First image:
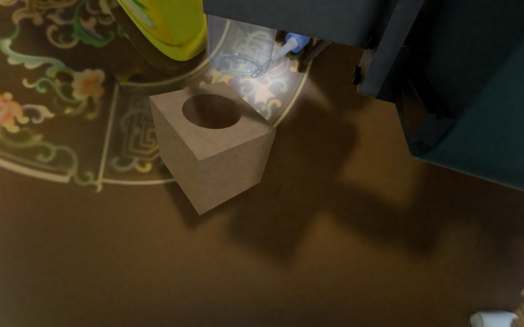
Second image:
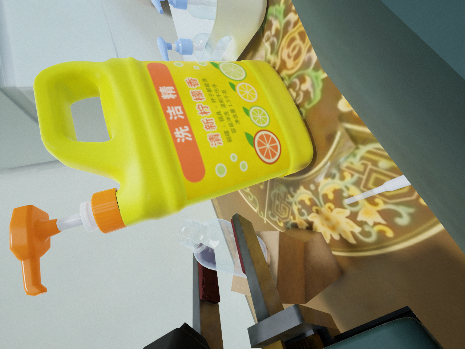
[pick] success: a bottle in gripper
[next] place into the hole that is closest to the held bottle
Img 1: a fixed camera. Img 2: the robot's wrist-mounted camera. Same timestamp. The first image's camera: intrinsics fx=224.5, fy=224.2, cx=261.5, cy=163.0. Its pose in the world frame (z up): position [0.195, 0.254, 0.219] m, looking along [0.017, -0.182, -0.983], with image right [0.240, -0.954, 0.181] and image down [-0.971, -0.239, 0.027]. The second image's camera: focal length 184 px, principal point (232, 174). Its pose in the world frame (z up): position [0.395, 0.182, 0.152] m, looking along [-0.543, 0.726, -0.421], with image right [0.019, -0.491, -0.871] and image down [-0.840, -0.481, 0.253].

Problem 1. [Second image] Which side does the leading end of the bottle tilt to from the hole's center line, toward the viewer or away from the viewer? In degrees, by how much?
1° away
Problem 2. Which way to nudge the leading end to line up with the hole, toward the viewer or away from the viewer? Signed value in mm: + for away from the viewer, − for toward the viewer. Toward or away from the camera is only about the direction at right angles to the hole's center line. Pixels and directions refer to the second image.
15.6
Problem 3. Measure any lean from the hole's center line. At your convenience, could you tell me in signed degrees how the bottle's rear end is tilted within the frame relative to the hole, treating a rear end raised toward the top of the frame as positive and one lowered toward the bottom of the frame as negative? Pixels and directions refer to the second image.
+3°
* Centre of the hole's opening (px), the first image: (212, 110)
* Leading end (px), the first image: (238, 66)
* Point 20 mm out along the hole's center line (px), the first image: (213, 80)
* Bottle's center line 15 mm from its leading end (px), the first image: (241, 37)
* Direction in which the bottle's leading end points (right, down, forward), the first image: [-0.18, 0.70, 0.69]
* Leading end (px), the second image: (251, 256)
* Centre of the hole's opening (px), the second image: (255, 258)
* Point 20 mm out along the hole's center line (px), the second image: (242, 255)
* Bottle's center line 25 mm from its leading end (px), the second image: (233, 249)
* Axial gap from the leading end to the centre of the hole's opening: 26.2 mm
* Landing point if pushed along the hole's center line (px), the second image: (268, 260)
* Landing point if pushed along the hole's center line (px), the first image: (233, 104)
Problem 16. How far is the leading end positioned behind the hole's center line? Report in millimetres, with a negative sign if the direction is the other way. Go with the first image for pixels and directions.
8.9
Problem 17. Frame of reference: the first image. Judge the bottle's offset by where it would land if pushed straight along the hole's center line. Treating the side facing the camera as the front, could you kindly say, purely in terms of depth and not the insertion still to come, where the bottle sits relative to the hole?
Behind it
